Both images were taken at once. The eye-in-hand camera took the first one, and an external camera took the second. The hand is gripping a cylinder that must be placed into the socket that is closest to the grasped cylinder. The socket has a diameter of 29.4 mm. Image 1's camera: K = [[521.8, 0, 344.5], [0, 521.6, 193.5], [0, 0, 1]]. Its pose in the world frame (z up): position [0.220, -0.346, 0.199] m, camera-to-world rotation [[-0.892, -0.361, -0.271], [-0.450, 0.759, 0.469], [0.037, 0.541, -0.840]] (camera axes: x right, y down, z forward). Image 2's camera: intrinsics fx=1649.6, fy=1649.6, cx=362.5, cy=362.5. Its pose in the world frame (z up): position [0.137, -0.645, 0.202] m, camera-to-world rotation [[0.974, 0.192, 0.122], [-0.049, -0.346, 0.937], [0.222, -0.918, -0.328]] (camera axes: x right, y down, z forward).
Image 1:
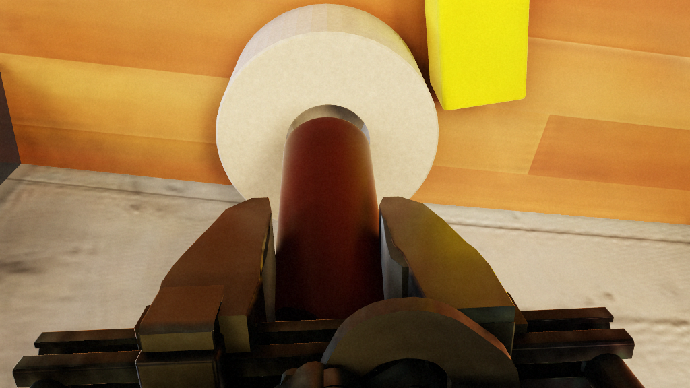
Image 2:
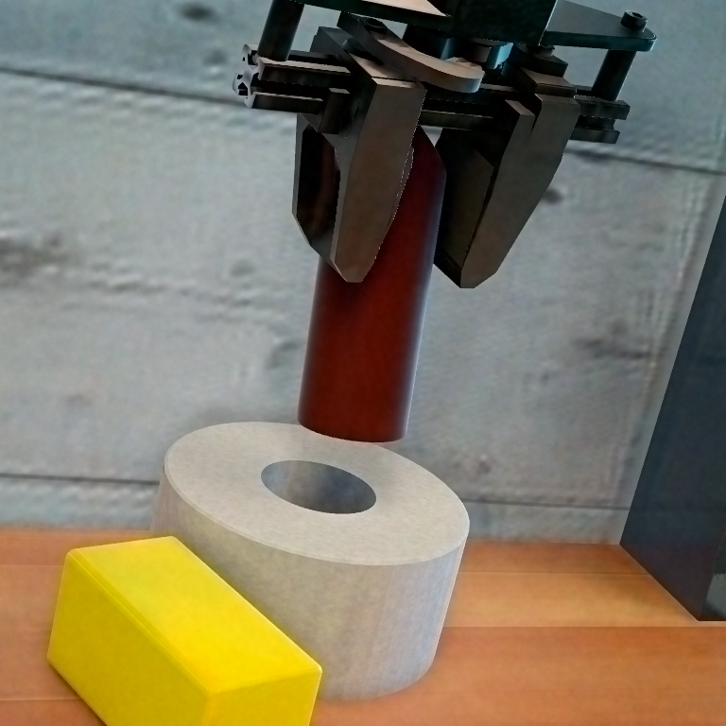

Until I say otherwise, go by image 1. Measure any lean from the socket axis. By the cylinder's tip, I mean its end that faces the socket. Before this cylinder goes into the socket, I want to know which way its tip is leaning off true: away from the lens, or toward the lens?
Toward the lens

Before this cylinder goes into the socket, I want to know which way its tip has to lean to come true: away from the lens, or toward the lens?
Away from the lens

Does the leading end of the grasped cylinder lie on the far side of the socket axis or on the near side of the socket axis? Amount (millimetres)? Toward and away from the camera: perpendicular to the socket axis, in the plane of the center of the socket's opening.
7.0 mm to the near side

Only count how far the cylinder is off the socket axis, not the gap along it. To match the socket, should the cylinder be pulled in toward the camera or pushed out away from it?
Pushed out
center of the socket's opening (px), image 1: (328, 143)
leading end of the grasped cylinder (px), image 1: (327, 152)
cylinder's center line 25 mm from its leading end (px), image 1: (328, 207)
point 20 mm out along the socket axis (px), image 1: (328, 172)
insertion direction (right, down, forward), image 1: [-0.04, -0.54, 0.84]
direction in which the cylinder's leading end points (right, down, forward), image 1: [-0.04, -0.66, 0.75]
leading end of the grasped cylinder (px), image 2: (351, 427)
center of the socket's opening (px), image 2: (318, 486)
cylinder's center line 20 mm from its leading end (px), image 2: (362, 346)
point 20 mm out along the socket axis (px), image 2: (336, 413)
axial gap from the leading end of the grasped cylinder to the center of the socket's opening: 19.6 mm
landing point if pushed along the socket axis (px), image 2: (333, 499)
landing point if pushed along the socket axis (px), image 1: (326, 125)

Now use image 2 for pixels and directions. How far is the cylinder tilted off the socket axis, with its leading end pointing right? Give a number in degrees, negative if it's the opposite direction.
5

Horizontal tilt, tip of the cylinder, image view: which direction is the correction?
Left
